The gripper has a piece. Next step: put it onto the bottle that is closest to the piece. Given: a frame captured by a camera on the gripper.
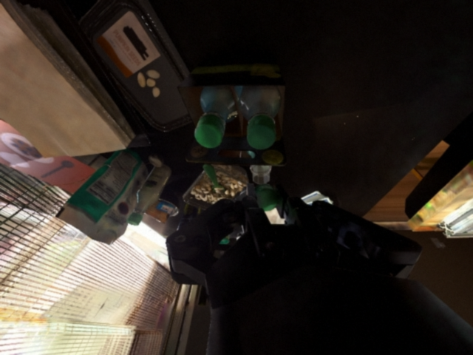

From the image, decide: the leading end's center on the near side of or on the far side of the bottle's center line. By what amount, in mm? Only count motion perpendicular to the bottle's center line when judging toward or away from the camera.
6.7 mm to the far side
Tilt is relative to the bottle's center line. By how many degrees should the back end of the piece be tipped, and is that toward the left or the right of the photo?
8°, toward the left.
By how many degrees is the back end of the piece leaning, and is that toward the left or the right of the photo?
8°, toward the right.
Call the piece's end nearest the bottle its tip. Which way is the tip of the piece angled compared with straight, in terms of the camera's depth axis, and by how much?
Away from the camera, 34°
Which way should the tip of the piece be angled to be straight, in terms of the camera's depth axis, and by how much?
Toward the camera, 34°
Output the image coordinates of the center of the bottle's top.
(261, 178)
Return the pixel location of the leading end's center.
(263, 193)
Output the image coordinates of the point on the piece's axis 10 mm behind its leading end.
(264, 197)
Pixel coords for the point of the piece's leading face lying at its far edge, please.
(264, 203)
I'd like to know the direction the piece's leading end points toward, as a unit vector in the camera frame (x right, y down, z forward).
[0.01, -0.25, 0.97]
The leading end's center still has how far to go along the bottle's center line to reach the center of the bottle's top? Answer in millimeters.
16.5 mm
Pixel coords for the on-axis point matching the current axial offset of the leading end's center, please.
(261, 190)
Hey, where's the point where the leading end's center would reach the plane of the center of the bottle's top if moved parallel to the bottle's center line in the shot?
(262, 182)
